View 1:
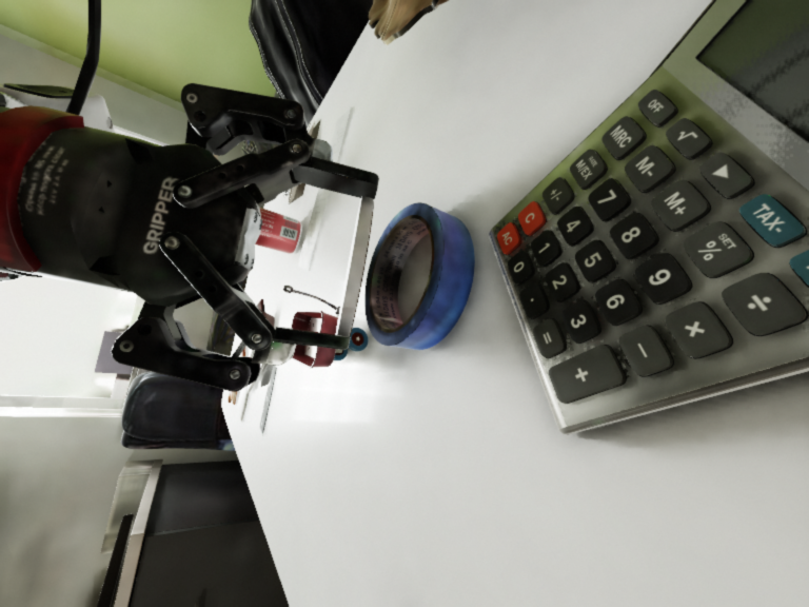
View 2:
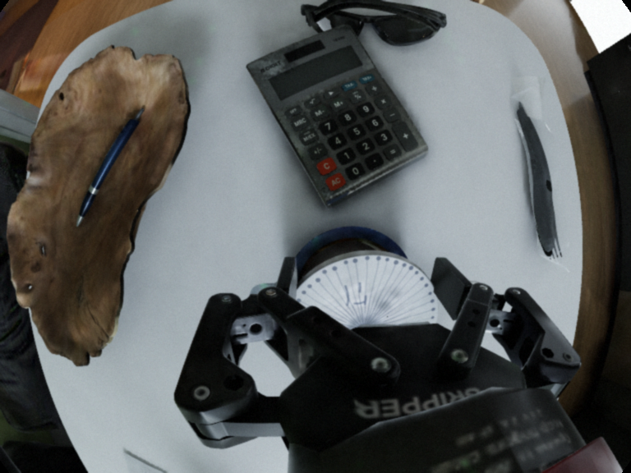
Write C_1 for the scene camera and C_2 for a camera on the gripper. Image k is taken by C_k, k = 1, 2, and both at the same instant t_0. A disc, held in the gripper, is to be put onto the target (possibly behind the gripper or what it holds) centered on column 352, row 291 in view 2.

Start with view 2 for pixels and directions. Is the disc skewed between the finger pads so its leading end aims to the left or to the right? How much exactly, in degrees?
Hard to tell from this view: somewhere between 16° left and 22° right. A closer look or another angle would help.
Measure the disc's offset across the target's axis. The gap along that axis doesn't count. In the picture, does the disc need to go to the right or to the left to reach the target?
It needs to go to the left.
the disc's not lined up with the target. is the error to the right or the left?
to the right
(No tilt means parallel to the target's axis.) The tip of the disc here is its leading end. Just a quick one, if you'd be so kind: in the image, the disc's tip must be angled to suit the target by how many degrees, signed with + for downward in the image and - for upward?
+20°
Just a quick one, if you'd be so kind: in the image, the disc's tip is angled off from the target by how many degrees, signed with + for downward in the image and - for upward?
-20°
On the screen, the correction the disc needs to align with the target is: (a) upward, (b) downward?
(a) upward
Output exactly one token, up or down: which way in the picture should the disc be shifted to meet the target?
up
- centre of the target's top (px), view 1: (397, 273)
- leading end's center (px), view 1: (358, 274)
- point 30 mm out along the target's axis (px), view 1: (357, 261)
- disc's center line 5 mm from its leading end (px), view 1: (351, 272)
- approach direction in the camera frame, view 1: [0.83, 0.20, 0.52]
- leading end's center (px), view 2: (362, 320)
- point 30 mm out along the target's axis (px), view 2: (358, 301)
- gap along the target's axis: 20.8 mm
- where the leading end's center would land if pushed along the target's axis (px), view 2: (357, 312)
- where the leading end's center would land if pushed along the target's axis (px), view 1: (385, 281)
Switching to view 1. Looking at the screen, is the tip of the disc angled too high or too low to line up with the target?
Too high
